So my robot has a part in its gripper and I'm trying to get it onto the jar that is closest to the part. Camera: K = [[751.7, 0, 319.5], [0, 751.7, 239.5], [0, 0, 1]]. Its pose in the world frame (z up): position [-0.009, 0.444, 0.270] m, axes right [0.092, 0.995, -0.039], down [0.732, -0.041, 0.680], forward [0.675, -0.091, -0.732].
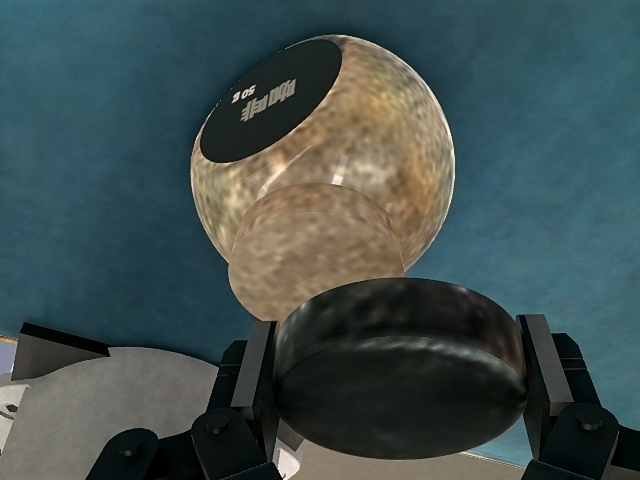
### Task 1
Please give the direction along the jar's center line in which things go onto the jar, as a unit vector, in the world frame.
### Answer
[0.00, 0.00, -1.00]
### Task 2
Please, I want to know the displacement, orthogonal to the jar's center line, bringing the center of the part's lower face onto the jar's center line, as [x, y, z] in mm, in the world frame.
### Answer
[5.7, -23.7, 0.0]
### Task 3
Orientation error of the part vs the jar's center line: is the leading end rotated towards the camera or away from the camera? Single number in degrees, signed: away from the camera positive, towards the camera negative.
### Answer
-6
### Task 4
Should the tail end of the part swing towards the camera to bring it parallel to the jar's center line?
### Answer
yes
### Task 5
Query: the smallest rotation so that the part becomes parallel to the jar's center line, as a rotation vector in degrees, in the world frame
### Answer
[-1, -6, 0]
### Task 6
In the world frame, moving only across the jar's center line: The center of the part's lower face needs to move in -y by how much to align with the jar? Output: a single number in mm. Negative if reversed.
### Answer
24
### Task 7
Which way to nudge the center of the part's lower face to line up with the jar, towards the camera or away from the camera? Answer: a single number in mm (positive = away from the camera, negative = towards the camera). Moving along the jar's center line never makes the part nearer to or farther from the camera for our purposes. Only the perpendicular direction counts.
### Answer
7
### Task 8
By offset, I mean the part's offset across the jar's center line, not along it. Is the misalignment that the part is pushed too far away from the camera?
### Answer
No
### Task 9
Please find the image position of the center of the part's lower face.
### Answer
(397, 351)
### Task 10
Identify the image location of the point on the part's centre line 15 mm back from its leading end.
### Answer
(398, 401)
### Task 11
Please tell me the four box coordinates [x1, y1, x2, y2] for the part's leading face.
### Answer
[276, 276, 521, 409]
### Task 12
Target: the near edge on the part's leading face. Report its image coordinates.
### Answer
(403, 276)
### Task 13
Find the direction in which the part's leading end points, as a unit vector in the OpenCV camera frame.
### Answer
[0.04, -0.76, 0.65]
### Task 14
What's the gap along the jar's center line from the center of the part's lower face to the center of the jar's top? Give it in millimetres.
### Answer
34 mm
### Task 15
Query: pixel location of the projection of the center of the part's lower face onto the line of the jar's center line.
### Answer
(310, 366)
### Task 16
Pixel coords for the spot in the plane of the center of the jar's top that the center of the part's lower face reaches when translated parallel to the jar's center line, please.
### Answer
(393, 262)
